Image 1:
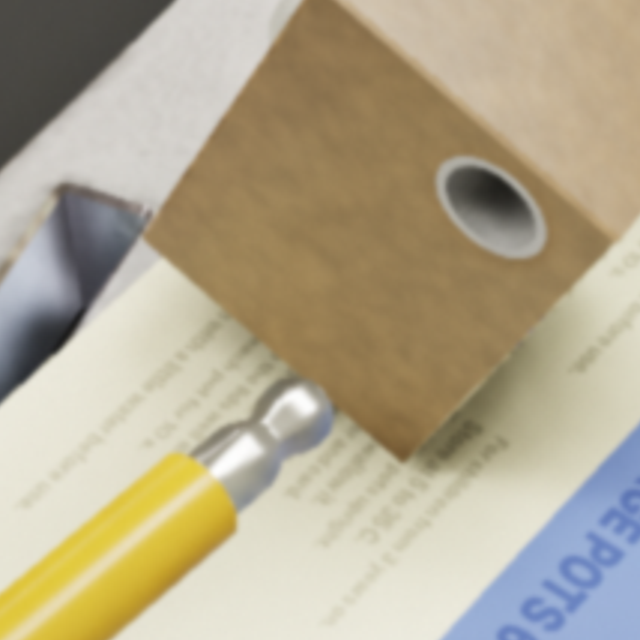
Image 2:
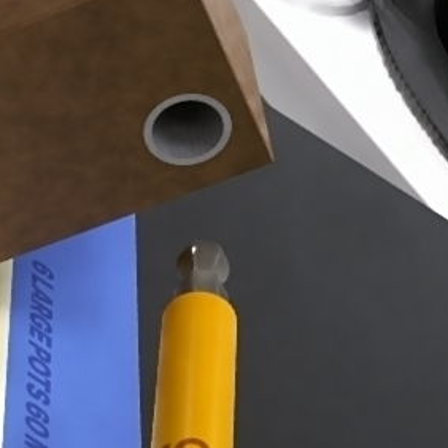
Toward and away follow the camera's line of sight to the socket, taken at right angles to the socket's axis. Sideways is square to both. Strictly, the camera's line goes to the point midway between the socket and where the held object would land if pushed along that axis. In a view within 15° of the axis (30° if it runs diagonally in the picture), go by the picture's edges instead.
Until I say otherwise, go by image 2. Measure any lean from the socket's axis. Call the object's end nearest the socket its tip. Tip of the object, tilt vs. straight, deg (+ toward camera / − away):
-7°
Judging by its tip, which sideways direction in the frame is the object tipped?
Right
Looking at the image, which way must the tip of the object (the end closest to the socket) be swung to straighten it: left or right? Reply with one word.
left
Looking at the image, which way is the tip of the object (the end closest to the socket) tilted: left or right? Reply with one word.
right
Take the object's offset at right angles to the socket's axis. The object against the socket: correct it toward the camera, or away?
away
